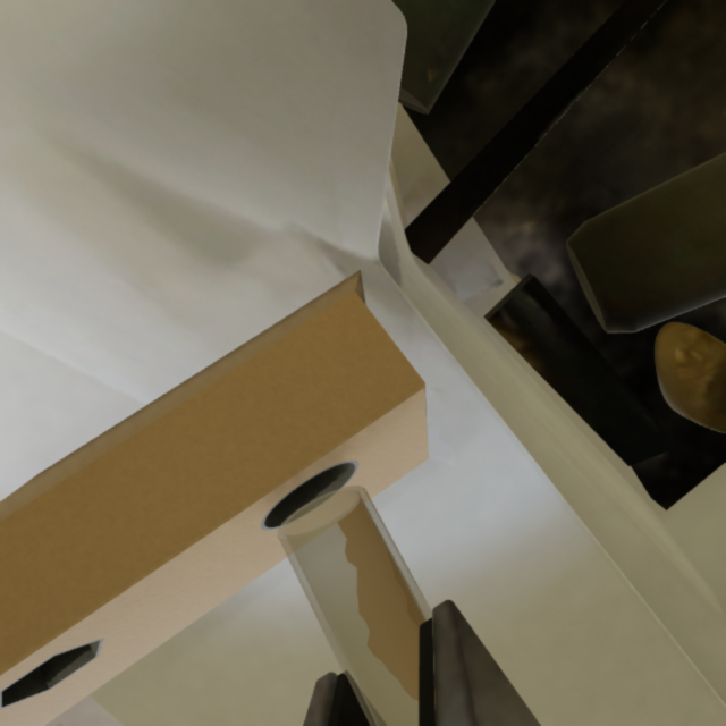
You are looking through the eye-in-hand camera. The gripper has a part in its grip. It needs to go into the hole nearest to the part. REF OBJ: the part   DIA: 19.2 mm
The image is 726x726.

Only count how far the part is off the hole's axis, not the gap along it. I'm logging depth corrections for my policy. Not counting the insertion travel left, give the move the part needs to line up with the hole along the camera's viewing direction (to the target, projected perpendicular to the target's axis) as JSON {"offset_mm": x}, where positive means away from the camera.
{"offset_mm": 9.6}
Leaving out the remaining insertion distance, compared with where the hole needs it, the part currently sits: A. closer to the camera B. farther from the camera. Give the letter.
A
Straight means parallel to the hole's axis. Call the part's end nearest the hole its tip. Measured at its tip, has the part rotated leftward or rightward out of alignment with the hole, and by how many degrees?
Rightward, 6°
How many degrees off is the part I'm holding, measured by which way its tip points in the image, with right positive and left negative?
6°
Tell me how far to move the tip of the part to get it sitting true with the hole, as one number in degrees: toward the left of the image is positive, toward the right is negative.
6°
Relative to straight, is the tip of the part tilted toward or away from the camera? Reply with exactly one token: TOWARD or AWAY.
AWAY
